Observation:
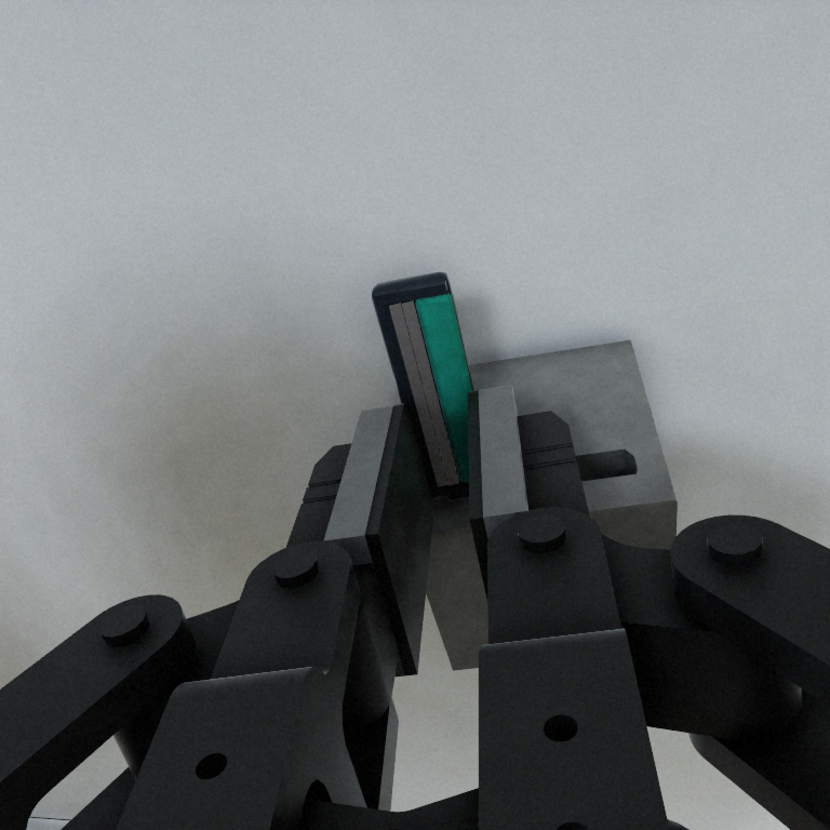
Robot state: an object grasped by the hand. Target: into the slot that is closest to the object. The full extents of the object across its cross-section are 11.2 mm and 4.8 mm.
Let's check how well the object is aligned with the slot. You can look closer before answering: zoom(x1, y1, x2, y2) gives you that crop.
zoom(260, 300, 570, 610)
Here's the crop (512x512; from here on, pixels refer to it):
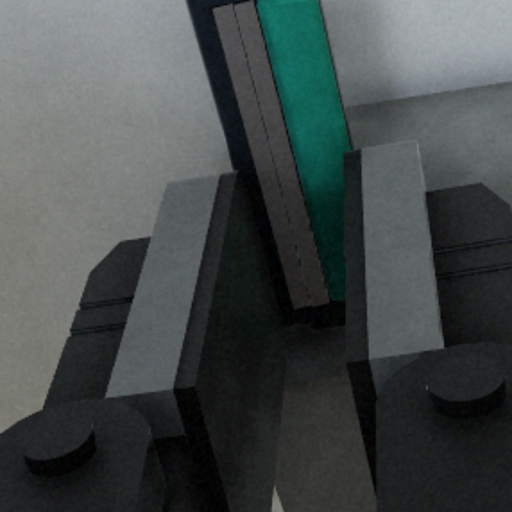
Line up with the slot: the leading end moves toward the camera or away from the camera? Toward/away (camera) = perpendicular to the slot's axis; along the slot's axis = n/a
Away
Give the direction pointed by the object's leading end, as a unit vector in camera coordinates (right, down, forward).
[0.22, 0.79, 0.58]
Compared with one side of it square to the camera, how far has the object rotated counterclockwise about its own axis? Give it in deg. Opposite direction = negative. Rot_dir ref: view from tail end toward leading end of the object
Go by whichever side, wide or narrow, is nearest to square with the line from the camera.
-10
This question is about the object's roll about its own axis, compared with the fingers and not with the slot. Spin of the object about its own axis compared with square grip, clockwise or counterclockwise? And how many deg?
Clockwise, 1°
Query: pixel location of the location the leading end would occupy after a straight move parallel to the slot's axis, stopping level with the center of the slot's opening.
(337, 332)
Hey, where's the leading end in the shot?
(331, 306)
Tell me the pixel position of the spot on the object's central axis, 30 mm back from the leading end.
(267, 54)
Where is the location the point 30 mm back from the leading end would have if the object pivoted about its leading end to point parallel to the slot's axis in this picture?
(276, 89)
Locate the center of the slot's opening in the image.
(348, 303)
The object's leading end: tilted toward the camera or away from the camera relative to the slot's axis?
Toward
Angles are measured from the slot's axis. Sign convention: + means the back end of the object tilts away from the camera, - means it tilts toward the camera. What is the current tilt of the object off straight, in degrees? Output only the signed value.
+10
